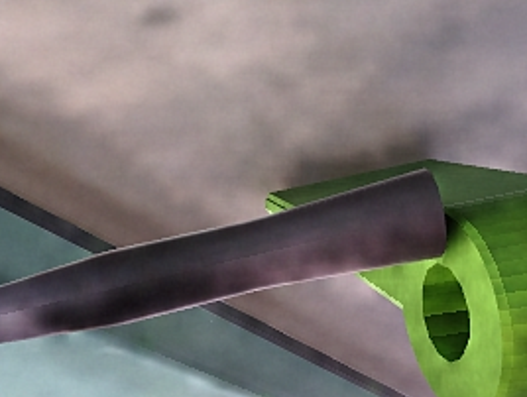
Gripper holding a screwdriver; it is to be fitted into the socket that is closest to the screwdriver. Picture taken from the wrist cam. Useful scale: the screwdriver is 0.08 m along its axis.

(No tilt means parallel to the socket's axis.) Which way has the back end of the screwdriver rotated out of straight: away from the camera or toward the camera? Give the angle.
Away from the camera, 10°

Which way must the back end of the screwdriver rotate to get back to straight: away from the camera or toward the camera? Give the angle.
Toward the camera, 10°

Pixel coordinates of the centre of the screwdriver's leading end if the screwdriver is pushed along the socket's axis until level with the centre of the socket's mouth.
(442, 211)

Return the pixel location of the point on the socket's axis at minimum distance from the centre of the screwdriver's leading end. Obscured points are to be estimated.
(434, 315)

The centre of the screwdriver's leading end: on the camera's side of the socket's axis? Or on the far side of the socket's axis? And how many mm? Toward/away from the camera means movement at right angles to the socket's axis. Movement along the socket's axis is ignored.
camera's side, 3.1 mm

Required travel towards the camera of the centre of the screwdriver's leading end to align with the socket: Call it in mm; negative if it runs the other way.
-3.1

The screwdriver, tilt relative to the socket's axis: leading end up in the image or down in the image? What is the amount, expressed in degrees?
0°

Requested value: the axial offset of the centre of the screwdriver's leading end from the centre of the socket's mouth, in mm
0.7 mm

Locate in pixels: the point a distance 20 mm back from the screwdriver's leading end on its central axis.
(179, 264)

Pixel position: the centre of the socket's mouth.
(444, 313)

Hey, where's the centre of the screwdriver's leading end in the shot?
(432, 212)
